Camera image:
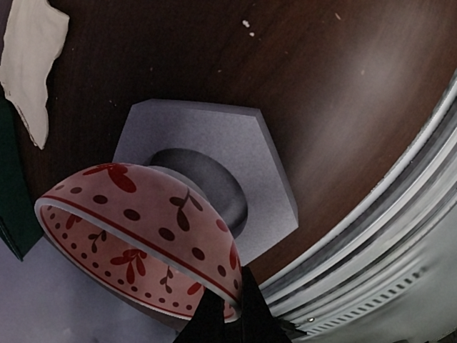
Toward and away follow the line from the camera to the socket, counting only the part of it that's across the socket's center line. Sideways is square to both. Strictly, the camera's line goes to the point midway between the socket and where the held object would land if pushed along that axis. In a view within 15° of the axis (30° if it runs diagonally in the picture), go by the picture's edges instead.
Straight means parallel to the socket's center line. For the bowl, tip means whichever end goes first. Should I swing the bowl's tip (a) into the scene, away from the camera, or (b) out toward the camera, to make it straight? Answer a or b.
a
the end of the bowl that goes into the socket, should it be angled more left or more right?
right
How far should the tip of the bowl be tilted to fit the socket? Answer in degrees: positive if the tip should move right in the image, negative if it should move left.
+7°
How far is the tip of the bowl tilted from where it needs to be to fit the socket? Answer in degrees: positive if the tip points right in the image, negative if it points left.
-7°
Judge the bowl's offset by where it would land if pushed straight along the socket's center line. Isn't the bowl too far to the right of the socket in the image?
No
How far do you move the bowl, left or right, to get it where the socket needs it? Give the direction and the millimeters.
11 mm right
